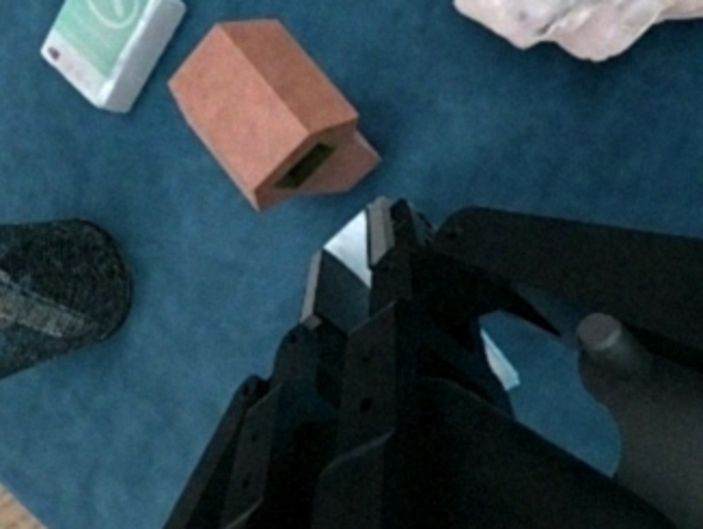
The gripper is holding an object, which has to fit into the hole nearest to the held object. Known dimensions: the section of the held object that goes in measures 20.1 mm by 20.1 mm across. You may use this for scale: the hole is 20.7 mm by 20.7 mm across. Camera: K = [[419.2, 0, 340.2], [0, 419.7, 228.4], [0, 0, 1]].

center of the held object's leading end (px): (351, 220)
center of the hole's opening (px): (307, 167)
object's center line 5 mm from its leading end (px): (360, 231)
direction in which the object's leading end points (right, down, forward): [-0.63, -0.77, 0.13]
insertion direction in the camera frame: [-0.63, -0.77, 0.13]
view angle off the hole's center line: 73°
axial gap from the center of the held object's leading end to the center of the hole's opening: 22 mm
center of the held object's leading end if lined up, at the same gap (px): (348, 217)
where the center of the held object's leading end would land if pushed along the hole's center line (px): (311, 172)
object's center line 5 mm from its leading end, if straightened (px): (360, 231)

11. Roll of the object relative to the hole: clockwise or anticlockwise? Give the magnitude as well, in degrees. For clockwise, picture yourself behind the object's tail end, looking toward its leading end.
anticlockwise, 6°

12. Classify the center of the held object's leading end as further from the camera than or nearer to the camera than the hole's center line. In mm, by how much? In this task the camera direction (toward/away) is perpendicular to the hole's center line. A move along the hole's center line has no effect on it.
Unclear from this view: probably between 1 mm further and 12 mm further. A closer look or another angle would help.

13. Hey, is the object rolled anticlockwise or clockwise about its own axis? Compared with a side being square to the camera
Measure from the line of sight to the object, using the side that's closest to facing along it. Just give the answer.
anticlockwise
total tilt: 0°
